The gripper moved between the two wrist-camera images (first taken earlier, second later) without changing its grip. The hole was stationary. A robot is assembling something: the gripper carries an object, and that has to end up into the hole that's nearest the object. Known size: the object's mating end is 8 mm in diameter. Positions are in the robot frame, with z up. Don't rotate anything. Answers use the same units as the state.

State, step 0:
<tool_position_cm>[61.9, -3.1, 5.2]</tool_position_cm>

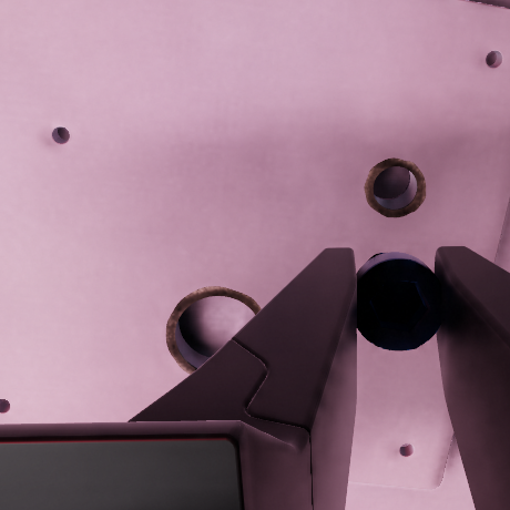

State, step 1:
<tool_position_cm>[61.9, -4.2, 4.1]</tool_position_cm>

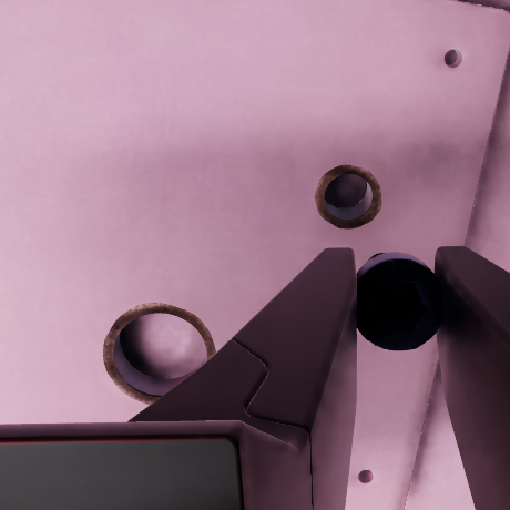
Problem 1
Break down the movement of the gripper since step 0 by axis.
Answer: [0.0, -1.1, -1.1]
